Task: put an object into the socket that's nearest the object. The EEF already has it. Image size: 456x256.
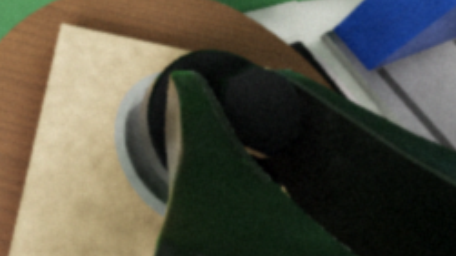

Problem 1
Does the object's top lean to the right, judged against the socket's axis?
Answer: no

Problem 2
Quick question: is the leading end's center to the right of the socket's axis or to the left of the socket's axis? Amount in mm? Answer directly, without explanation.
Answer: right, 2.7 mm

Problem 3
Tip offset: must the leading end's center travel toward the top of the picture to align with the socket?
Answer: no

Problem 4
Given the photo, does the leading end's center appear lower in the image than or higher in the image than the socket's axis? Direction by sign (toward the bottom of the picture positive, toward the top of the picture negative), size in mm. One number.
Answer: -2.0

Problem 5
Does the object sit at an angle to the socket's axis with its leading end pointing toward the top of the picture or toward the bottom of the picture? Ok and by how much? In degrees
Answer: up, 15°

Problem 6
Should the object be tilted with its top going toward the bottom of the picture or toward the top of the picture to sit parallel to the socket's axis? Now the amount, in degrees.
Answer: up, 15°

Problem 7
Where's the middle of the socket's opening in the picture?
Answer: [191, 141]

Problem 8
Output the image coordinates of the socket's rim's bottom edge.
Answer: [205, 217]

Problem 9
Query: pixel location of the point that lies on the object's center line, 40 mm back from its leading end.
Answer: [257, 109]

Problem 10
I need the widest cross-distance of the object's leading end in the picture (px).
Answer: 148 px

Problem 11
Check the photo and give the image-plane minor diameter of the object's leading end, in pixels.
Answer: 127 px

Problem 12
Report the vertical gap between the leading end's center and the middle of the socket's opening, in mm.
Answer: 6.6 mm

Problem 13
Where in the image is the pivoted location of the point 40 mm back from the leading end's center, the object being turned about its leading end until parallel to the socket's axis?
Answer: [262, 66]

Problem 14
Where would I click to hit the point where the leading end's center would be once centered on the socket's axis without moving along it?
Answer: [198, 133]

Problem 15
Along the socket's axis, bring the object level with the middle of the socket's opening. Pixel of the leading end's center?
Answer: [198, 135]
